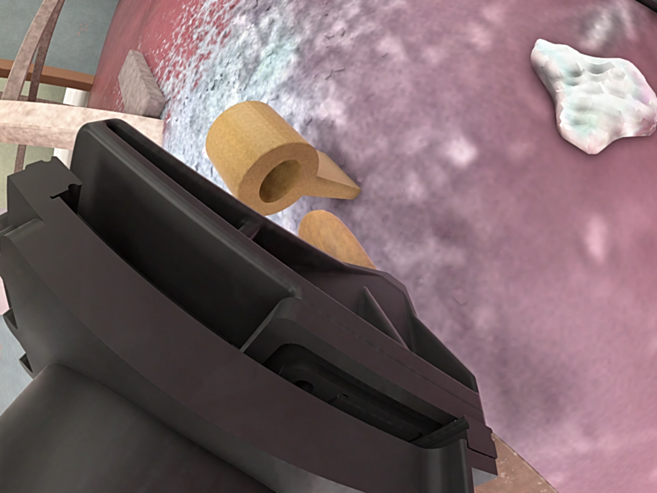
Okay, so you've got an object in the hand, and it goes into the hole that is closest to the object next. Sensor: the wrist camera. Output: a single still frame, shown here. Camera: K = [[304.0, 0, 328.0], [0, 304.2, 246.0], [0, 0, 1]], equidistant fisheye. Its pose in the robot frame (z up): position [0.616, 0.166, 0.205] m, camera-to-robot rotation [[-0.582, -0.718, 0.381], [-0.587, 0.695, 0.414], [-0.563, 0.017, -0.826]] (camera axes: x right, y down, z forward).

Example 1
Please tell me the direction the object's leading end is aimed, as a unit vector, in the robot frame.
[0.98, -0.02, -0.21]

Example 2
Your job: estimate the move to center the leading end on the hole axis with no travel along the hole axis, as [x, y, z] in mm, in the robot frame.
[0.0, -1.6, 3.1]

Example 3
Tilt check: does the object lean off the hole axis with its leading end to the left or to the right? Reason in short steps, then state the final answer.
Leading end at [308, 216]
50 mm back along its center line: [354, 291]
If it were straight, that would be at [367, 288]
The difference has a component of 11.7 px to the left
At about 2.18 px/mm, that's 11.7 / 2.18 = 5.4 mm
Its rear end leans asin(5.4 / 50) = 6° that way, so its leading end points to the right
So: right

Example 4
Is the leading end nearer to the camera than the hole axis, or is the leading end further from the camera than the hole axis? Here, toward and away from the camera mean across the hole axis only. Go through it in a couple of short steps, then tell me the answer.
Leading end at [308, 216], hole at [280, 181]
Gap along the axis ≈ 27.3 mm
Pushed straight in, it lands at [282, 184]
Its miss has a component of 3.7 px further from the camera
Scale that way ≈ 1.05 px/mm
Offset = 3.7 / 1.05 = 3.5 mm
So: further

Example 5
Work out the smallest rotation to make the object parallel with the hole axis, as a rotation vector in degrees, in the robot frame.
[0, -12, 1]

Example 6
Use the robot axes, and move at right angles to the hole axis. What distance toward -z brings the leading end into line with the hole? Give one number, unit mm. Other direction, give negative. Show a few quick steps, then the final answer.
Move to the right ≈ 0.1 mm, along [0.00, -0.90, -0.44]
Move further from the camera ≈ -3.5 mm, along [0.00, 0.44, -0.90]
z: 0.1 × -0.44 + -3.5 × -0.9 = 3.1 mm
So: -3.1

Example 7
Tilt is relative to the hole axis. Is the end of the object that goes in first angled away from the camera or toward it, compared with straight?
away

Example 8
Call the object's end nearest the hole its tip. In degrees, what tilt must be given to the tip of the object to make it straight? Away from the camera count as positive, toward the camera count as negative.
-11°

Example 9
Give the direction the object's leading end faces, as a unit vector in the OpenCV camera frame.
[-0.44, -0.72, 0.54]

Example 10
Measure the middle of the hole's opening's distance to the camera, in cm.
17.4 cm
